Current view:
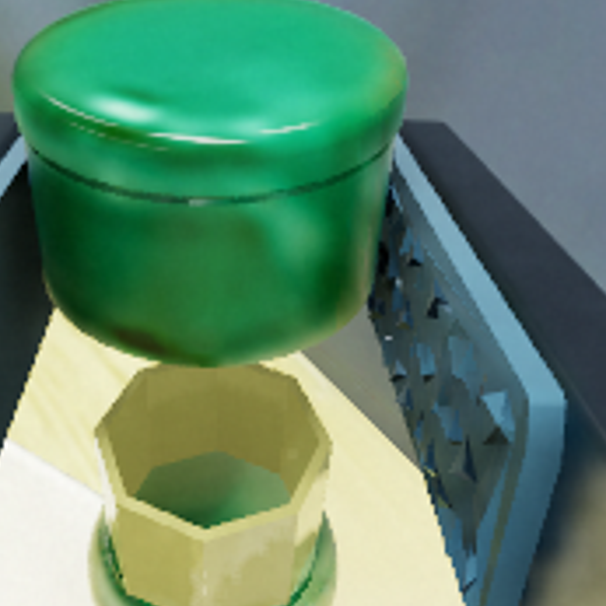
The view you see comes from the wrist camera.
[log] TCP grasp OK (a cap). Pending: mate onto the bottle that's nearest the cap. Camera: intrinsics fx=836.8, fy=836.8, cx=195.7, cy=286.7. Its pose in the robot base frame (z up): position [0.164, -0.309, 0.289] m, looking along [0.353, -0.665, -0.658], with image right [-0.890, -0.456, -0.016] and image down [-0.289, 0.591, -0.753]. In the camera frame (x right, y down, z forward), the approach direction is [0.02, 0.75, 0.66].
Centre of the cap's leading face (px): (208, 259)
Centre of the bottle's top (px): (211, 435)
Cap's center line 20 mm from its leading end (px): (208, 80)
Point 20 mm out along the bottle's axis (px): (210, 314)
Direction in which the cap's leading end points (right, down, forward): [0.01, 0.79, 0.61]
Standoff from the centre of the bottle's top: 24.4 mm
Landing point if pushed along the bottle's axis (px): (209, 411)
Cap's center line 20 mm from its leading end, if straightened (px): (207, 86)
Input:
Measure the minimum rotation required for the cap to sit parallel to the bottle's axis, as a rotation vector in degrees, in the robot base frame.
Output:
[-3, -1, 0]
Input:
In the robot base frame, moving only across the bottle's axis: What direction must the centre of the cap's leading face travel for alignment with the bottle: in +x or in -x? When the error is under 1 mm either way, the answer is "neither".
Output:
-x
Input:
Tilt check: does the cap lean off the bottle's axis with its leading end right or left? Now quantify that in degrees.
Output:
0 deg
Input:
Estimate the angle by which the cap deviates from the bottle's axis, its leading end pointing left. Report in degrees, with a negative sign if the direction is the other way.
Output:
0
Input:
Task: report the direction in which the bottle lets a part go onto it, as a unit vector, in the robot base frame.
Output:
[0.00, 0.00, -1.00]
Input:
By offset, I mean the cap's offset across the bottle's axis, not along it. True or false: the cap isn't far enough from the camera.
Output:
False
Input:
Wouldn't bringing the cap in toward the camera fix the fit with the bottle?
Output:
Yes
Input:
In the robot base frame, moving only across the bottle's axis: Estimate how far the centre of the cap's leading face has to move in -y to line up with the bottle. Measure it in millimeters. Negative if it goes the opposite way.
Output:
-3.3
